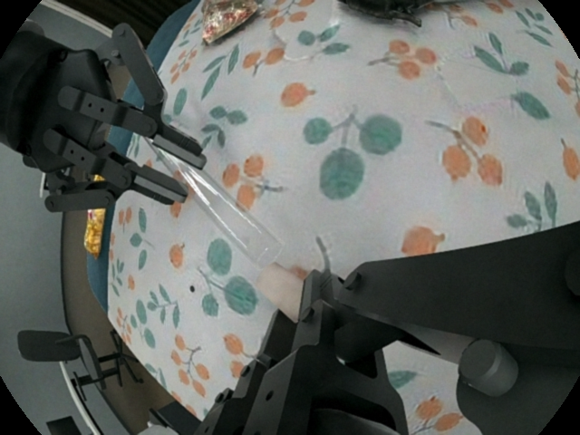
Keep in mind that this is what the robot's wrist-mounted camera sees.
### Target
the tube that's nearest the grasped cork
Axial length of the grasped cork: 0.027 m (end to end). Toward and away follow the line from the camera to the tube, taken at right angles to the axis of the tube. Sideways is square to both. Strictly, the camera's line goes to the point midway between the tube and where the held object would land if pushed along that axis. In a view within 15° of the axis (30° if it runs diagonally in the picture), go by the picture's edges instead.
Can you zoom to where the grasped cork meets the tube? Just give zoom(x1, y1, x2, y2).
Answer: zoom(210, 230, 310, 330)
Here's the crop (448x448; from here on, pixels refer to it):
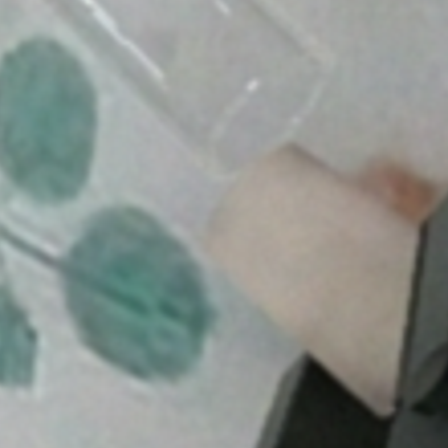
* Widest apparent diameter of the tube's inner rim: 152 px
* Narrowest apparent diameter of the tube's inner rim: 51 px
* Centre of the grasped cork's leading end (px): (249, 197)
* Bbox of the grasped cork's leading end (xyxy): [199, 139, 296, 253]
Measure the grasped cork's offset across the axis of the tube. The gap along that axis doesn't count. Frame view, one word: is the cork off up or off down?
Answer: down
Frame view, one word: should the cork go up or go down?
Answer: up
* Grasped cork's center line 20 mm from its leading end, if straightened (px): (378, 321)
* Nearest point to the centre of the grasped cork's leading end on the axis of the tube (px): (300, 143)
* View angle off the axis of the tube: 70 deg
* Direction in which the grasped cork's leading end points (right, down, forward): [-0.77, -0.53, 0.36]
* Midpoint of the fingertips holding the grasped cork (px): (447, 355)
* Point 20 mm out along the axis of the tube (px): (401, 236)
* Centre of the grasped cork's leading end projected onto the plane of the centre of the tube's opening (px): (221, 170)
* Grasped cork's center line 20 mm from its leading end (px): (389, 309)
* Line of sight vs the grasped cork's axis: 73 deg
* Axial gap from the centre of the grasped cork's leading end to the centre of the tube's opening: 4.6 mm
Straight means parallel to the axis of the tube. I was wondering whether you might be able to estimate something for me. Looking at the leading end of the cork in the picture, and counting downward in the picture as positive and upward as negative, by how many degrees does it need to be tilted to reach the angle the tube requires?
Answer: -5°
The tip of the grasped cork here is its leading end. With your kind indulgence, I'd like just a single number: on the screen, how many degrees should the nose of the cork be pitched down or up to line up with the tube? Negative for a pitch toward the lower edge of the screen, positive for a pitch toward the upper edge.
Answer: +5°
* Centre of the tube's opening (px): (272, 116)
